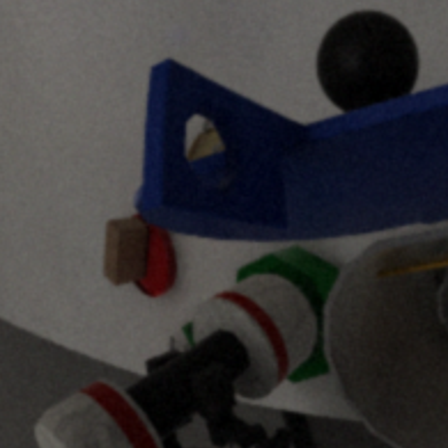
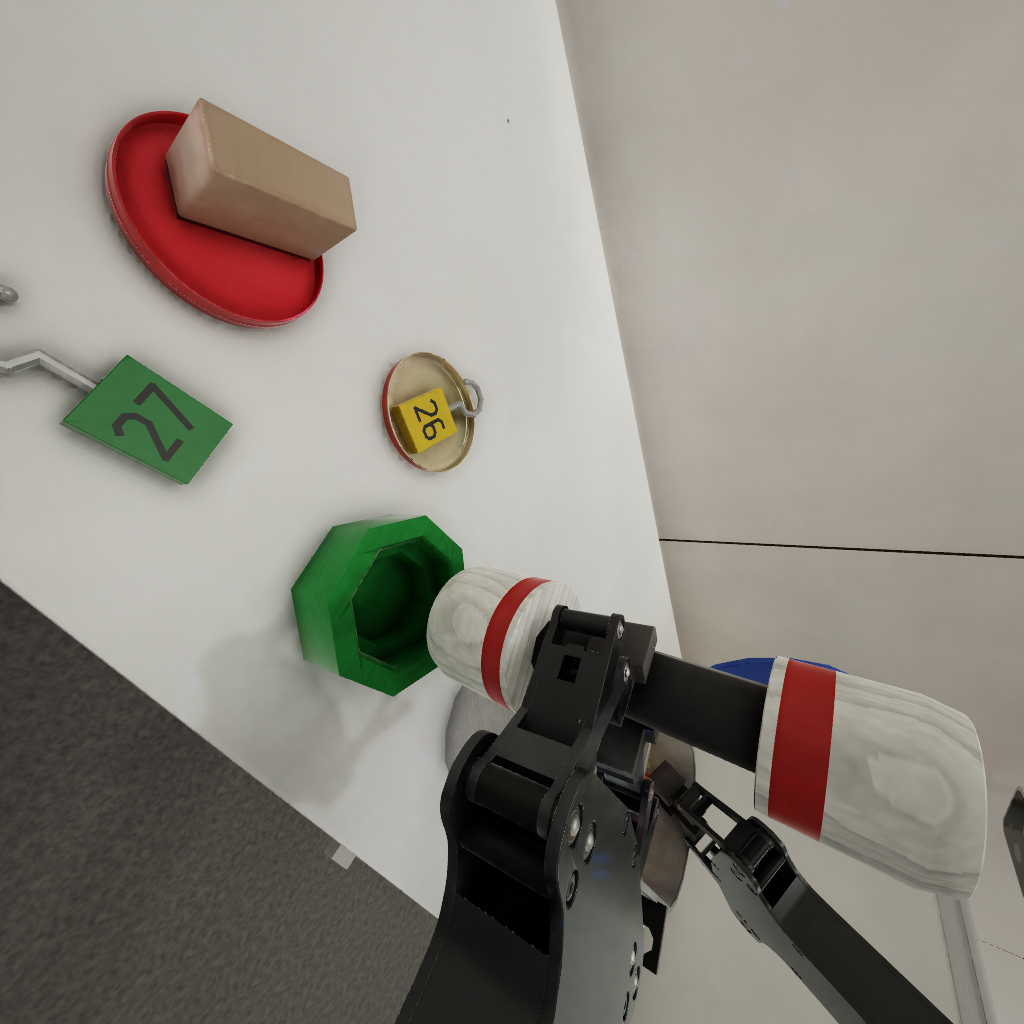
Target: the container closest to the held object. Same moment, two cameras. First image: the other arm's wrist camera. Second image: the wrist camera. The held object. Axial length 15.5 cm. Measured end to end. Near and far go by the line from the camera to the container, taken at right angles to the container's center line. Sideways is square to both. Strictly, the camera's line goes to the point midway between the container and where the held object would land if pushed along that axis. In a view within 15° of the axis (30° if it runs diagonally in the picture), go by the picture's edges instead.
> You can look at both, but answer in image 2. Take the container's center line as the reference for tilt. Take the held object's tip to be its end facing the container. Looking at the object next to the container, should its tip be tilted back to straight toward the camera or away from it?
Its tip should be tilted back toward the camera.

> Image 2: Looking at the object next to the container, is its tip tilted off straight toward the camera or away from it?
Its tip is tilted off away from the camera.

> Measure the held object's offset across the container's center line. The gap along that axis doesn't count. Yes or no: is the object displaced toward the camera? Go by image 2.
No

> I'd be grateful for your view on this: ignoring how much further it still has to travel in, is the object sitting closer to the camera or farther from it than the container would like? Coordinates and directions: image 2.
farther

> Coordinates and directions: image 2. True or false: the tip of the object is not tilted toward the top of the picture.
False

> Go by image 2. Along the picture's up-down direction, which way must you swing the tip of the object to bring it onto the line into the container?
Downward

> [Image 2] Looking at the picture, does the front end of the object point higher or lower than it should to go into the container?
higher

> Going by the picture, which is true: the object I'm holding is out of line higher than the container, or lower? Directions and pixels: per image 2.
lower

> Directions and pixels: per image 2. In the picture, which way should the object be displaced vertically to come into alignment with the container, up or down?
Up

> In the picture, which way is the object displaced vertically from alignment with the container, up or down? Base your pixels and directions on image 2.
Down
